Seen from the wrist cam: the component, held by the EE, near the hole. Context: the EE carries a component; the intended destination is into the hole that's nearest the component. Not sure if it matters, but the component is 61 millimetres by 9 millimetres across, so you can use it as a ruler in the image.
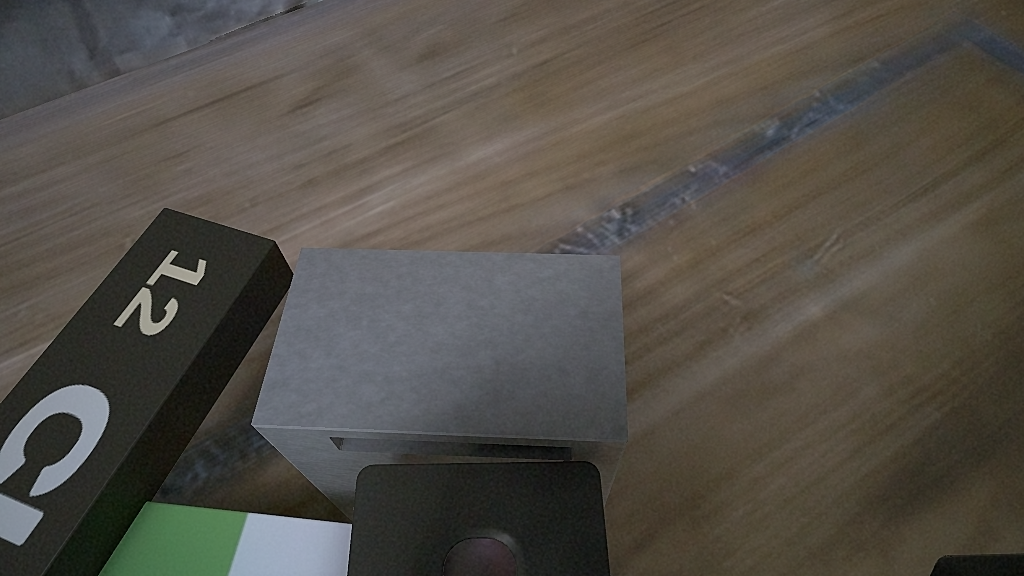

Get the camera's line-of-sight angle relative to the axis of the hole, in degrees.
72.0 degrees
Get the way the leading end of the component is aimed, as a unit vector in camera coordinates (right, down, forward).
[-0.03, -0.85, 0.52]
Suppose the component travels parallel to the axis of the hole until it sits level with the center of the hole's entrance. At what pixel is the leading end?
[480, 450]
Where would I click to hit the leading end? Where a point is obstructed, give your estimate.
[479, 467]
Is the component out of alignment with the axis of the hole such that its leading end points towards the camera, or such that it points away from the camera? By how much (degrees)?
Towards, 0.7 degrees
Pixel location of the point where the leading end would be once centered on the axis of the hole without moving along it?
[450, 465]
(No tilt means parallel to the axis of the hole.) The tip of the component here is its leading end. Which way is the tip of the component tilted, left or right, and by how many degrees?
Left, 4.8 degrees
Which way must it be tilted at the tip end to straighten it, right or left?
right
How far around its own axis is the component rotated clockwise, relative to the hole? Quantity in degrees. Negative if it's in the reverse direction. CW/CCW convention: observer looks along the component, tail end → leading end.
4.3
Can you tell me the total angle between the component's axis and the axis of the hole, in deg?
4.9 degrees
